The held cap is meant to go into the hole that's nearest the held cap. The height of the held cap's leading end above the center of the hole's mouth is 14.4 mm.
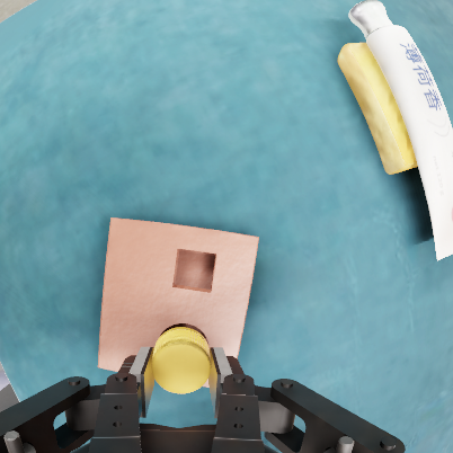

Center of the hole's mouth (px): [182, 348]
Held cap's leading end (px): [181, 353]
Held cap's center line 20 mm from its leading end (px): [181, 368]
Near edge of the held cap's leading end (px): [187, 327]
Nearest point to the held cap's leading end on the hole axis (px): [180, 357]
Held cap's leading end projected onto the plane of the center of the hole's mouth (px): [183, 344]

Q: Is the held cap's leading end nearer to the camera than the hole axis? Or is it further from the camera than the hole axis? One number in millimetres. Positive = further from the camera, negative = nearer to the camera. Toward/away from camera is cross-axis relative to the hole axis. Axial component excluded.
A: -2.6

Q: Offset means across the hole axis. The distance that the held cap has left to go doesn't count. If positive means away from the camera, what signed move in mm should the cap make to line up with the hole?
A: +2.6 mm

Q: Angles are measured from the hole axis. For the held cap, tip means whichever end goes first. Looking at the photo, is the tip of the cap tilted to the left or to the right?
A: To the left.
